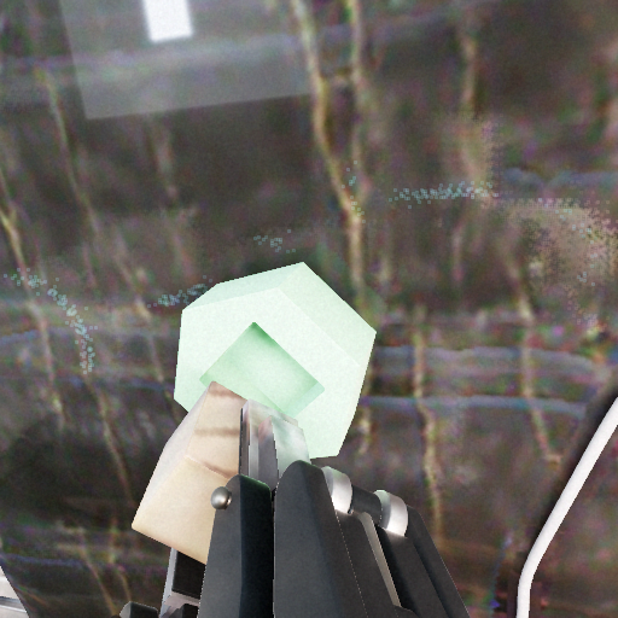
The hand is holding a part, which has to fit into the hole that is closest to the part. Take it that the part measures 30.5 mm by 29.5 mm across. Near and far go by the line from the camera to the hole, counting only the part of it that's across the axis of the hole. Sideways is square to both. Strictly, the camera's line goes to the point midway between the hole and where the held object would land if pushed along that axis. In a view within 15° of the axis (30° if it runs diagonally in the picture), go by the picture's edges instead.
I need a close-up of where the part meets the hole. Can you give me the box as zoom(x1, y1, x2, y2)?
zoom(60, 210, 400, 550)
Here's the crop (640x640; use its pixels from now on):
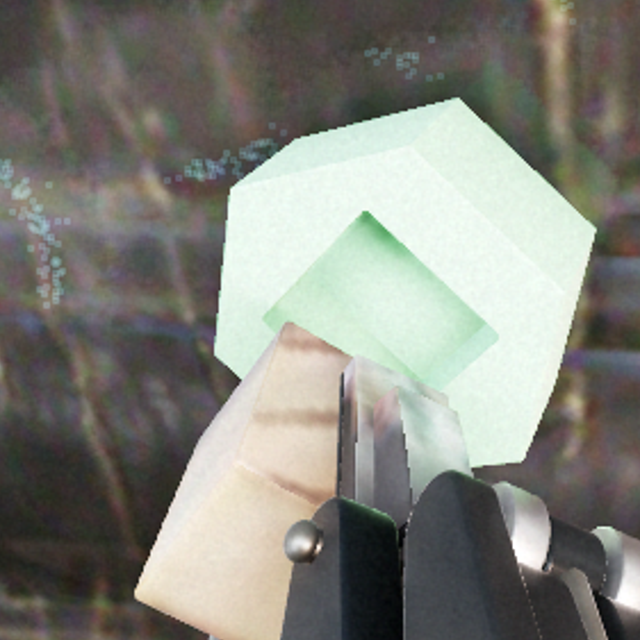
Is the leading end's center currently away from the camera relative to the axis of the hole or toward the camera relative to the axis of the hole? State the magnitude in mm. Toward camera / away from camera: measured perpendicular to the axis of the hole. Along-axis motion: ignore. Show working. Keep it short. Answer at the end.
Leading end at (319, 423), hole at (376, 327)
Gap along the axis ≈ 22.9 mm
Pushed straight in, it lands at (370, 353)
Its miss has a component of 24.6 px away from the camera
Scale that way ≈ 4.4 px/mm
Offset = 24.6 / 4.4 = 5.6 mm
Answer: Away, 5.6 mm
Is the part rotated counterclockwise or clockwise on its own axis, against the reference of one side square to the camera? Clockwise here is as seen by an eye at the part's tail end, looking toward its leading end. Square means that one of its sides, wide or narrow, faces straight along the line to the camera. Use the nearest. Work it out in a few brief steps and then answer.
Across its leading end, its midline runs from (241, 380) to (394, 464)
Square to the camera, that would run from (231, 401) to (405, 445)
So it's rolled about 19° clockwise
Answer: Clockwise
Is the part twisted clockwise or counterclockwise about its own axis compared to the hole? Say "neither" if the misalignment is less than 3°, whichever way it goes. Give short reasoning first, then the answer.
Across its leading end, its midline runs from (241, 380) to (394, 464)
Matched to the hole, that would run from (246, 374) to (388, 470)
So it's rolled about 6° counterclockwise
Answer: Counterclockwise
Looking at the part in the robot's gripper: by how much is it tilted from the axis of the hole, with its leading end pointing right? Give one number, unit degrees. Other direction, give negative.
-14
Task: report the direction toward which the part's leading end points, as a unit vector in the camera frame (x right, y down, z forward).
[0.05, -0.44, 0.90]
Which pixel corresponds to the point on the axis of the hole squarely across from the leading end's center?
(325, 395)
